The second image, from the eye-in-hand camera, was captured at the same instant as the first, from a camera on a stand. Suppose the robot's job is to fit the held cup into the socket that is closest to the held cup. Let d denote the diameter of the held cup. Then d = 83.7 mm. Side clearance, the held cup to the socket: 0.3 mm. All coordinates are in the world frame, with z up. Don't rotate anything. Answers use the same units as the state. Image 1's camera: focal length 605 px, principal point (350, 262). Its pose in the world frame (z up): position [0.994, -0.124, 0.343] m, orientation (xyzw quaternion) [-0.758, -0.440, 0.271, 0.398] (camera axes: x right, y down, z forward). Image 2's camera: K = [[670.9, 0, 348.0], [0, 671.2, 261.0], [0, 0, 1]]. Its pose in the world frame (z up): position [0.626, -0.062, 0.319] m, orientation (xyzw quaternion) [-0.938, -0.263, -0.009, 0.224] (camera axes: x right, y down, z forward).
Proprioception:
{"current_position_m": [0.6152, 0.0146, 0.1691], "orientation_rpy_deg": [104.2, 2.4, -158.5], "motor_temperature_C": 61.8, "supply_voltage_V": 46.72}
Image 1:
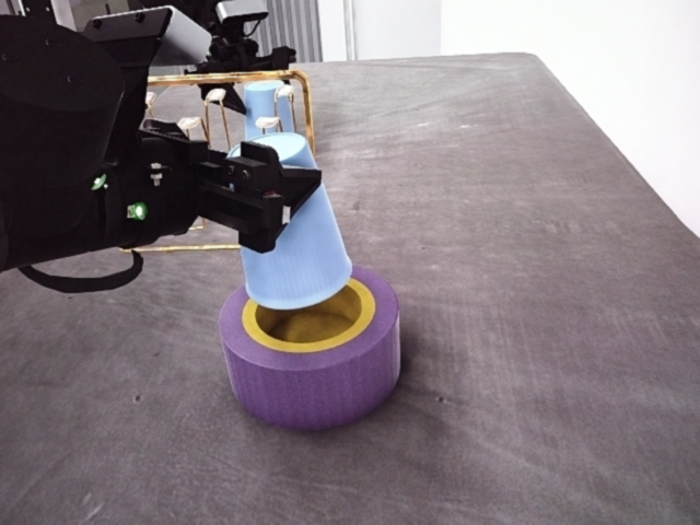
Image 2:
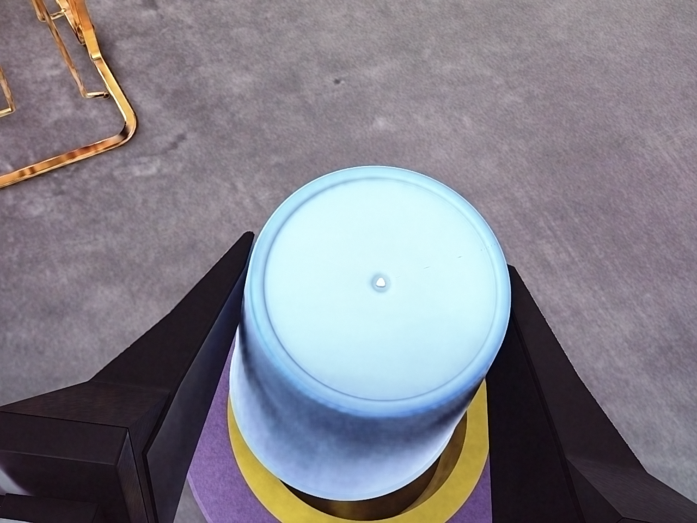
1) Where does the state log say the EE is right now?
[0.6152, 0.0146, 0.1691]

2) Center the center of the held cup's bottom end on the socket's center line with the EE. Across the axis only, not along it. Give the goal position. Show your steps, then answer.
Now at [0.6152, 0.0146, 0.1691]
Move by [0.0104, 0.0008, 0.0000]
x: 0.6152 + 0.0104 = 0.6256
y: 0.0146 + 0.0008 = 0.0154
z: 0.1691 + 0.0000 = 0.1691
Answer: [0.6256, 0.0154, 0.1691]

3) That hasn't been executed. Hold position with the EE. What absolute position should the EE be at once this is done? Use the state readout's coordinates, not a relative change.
[0.6152, 0.0146, 0.1691]
